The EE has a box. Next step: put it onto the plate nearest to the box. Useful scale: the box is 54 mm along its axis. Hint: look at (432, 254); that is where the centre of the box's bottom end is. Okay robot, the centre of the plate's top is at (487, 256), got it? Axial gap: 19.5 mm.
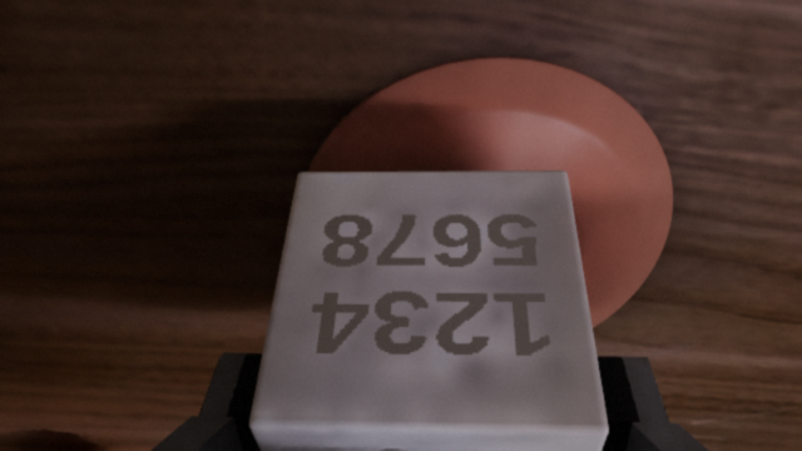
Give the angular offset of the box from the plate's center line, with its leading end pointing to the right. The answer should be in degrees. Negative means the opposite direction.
4
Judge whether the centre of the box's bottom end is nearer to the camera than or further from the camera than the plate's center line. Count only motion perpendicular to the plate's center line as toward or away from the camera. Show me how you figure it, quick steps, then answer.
Leading end at (432, 254), plate at (487, 256)
Gap along the axis ≈ 19.5 mm
Pushed straight on, it lands at (429, 204)
Its miss has a component of 57.9 px nearer to the camera
Scale that way ≈ 3.2 px/mm
Offset = 57.9 / 3.2 = 18.1 mm
Final answer: Nearer
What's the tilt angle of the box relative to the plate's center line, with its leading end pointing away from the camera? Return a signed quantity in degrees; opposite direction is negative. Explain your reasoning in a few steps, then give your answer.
If it were straight, the box would be seen about 38° from end-on
It's seen about 51° from end-on
Its tail end leans 51 - 38 = 13° further from the camera, so its leading end points nearer to the camera
Final answer: -13
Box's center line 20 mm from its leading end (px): (431, 330)
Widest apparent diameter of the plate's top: 222 px
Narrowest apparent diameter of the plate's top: 172 px
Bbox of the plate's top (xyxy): [378, 162, 598, 334]
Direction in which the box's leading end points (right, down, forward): [0.04, -0.75, 0.66]
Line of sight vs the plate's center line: 39°
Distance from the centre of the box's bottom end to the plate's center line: 22.2 mm
